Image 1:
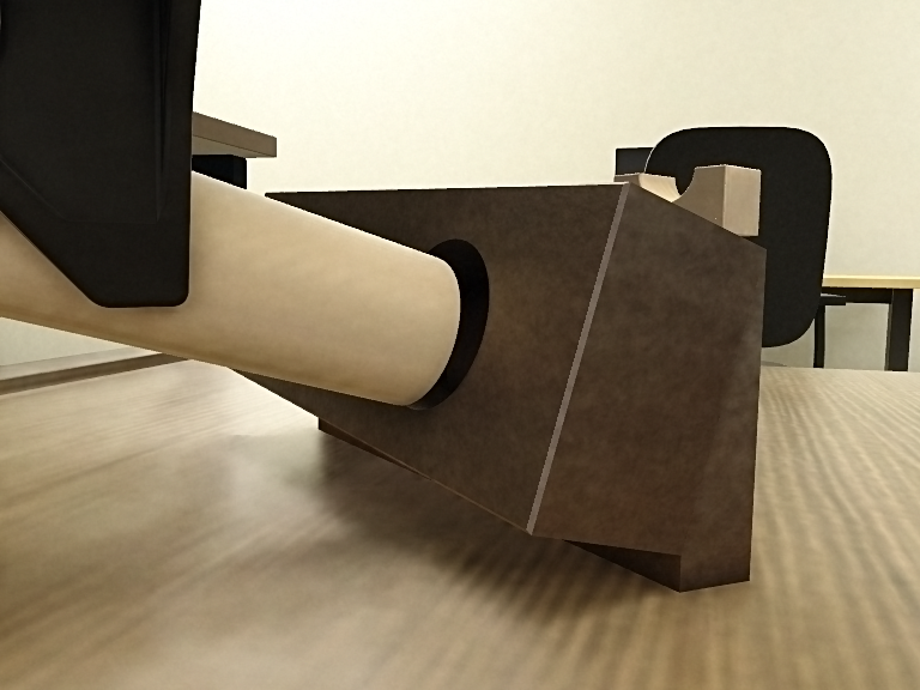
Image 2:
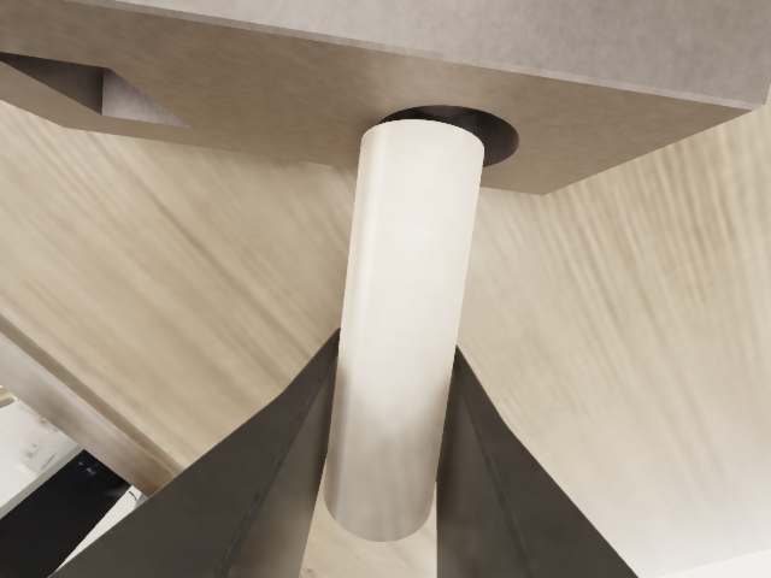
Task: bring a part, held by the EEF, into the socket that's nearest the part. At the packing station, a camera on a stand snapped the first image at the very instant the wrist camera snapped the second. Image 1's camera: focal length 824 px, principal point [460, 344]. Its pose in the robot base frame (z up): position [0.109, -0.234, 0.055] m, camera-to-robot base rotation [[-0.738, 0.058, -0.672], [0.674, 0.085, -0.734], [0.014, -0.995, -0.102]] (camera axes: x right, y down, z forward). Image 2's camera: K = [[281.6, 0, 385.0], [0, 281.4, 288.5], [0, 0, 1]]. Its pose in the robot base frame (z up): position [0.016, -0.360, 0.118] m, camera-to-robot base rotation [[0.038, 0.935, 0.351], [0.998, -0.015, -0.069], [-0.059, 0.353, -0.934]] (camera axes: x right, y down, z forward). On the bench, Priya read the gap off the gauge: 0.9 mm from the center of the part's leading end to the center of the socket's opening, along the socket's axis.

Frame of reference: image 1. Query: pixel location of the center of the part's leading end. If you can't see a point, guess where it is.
[414, 330]
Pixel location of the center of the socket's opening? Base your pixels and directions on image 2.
[442, 145]
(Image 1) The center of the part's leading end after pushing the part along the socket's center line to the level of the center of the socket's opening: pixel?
[418, 331]
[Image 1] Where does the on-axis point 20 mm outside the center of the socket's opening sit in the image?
[340, 295]
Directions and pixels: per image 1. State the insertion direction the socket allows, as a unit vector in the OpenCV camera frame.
[0.80, 0.23, 0.56]
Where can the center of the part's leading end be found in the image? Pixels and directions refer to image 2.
[421, 150]
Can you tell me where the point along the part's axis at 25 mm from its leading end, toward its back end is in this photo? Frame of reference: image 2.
[408, 253]
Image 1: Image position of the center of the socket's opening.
[434, 323]
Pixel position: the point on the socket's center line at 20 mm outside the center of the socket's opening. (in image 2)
[430, 231]
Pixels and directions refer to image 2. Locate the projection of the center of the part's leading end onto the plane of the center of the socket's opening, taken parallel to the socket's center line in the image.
[422, 146]
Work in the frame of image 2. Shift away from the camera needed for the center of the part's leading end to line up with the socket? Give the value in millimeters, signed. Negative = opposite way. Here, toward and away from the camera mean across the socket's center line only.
-1.6
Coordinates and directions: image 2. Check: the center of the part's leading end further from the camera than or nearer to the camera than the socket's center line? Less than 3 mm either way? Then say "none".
none
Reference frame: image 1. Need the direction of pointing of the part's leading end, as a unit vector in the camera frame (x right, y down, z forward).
[0.79, 0.23, 0.56]
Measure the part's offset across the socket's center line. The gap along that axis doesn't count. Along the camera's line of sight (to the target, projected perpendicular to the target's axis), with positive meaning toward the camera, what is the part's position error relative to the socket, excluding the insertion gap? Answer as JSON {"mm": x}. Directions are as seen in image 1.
{"mm": -4.5}
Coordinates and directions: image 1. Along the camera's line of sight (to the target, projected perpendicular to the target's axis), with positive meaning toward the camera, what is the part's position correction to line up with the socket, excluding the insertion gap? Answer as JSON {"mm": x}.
{"mm": 4.5}
